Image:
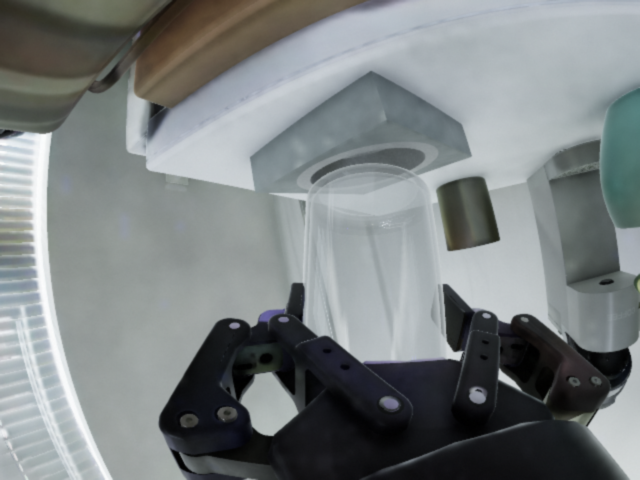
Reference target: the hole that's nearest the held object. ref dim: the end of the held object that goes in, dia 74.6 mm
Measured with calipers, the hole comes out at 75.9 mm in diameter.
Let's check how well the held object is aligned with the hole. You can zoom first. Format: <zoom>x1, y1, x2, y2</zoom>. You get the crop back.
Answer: <zoom>150, 20, 540, 410</zoom>
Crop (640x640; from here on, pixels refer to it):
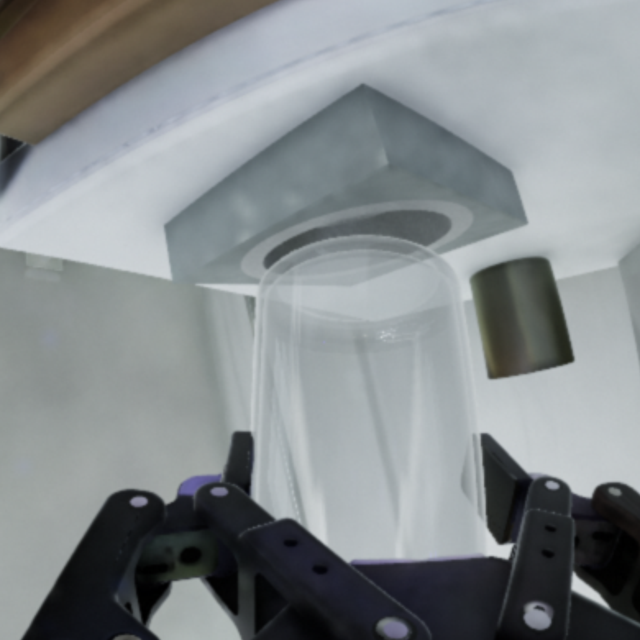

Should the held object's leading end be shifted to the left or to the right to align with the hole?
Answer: right

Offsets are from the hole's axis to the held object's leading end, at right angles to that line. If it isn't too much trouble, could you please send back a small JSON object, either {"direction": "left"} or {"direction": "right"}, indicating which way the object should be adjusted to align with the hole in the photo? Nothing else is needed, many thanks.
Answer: {"direction": "right"}

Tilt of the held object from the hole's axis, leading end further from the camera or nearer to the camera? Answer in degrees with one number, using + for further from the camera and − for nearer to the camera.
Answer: 19.7

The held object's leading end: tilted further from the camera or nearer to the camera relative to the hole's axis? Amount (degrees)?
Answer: 19.7° further

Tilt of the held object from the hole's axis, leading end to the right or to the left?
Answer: right

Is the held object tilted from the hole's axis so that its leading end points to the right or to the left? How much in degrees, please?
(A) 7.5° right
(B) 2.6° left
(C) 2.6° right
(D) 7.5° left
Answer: A

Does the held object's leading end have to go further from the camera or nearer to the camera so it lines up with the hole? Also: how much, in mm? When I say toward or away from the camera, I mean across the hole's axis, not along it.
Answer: Unclear from this view: probably between 1.0 mm further and 12.0 mm further. A closer look or another angle would help.
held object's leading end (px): x=357, y=286
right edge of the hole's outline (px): x=451, y=227
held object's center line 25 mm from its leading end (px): x=361, y=349
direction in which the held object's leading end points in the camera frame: [0.02, -0.93, 0.36]
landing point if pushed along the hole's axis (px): x=347, y=242
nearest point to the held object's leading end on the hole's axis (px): x=368, y=288
